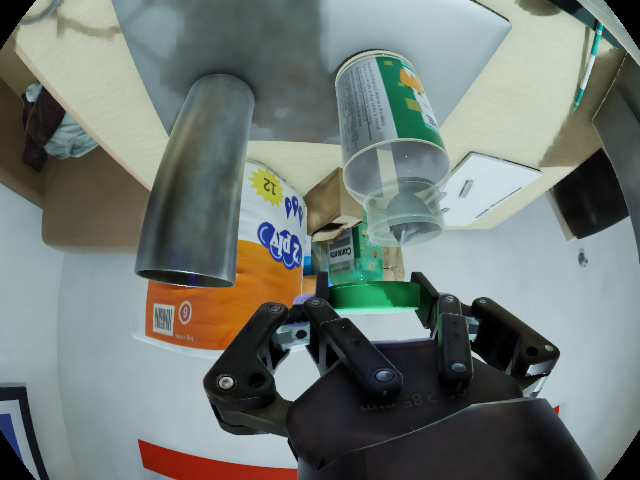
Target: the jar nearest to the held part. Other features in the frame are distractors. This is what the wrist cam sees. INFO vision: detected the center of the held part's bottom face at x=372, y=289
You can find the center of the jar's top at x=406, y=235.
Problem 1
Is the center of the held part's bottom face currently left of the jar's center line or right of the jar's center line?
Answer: Left

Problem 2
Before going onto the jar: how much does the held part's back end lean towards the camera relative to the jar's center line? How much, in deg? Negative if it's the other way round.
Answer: 2

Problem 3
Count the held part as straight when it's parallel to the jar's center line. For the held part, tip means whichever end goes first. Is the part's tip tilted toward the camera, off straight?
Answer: No.

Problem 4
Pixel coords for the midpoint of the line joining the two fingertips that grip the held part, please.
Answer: x=369, y=281

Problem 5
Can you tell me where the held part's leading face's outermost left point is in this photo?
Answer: x=326, y=291

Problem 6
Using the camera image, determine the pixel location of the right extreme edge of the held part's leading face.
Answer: x=419, y=286

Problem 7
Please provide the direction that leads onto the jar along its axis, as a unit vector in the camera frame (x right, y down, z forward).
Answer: [-0.02, -0.95, 0.31]

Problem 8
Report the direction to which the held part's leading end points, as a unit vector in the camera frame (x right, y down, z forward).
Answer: [0.02, -0.94, 0.34]

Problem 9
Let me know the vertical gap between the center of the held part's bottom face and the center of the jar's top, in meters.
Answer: 0.0344

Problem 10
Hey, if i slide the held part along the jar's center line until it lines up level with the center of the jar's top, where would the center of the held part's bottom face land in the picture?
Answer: x=369, y=237
